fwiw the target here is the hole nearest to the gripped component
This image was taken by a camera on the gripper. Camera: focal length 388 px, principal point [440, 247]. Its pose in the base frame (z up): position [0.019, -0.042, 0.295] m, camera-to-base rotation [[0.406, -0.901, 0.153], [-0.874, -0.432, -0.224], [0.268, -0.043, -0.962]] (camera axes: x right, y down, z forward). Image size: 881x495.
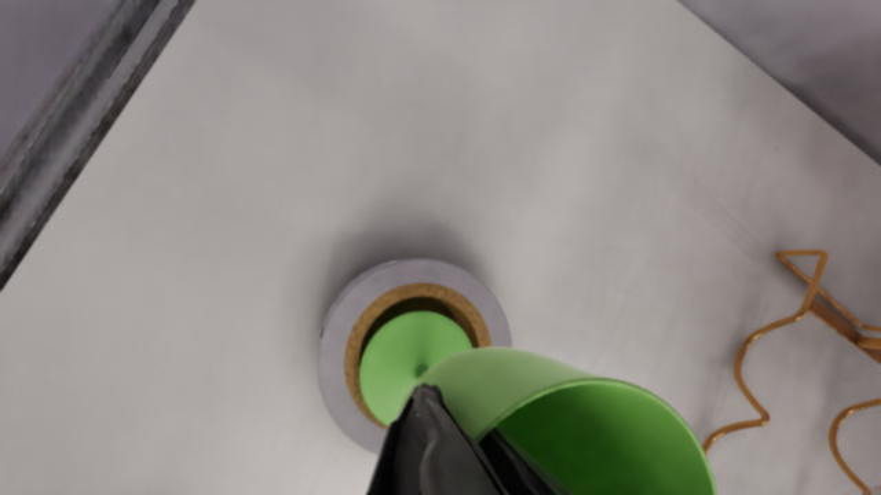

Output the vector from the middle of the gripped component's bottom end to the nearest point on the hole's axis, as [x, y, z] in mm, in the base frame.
[7.1, 0.8, 0.0]
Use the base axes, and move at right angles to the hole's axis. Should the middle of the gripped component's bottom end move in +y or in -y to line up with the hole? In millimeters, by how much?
1 mm +y
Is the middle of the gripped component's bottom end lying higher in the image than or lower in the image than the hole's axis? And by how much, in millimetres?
7 mm lower
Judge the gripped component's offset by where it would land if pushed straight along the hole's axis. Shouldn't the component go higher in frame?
Yes
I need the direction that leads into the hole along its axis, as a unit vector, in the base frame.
[0.00, 0.00, -1.00]
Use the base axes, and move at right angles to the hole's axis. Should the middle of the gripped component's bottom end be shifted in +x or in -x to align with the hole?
+x
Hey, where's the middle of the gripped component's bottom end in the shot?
[419, 370]
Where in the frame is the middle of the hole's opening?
[421, 358]
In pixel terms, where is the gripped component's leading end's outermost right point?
[474, 365]
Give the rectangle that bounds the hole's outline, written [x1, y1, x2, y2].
[358, 296, 479, 421]
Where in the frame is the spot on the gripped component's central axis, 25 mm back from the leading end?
[429, 381]
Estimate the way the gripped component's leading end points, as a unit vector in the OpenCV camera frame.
[-0.29, 0.04, 0.96]
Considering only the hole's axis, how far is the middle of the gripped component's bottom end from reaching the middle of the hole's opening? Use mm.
Can't tell exactly from this far: roughly 0 to 25 mm. A closer look would help.
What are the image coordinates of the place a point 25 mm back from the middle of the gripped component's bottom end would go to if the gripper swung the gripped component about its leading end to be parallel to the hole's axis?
[428, 381]
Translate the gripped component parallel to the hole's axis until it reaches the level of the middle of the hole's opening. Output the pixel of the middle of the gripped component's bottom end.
[418, 369]
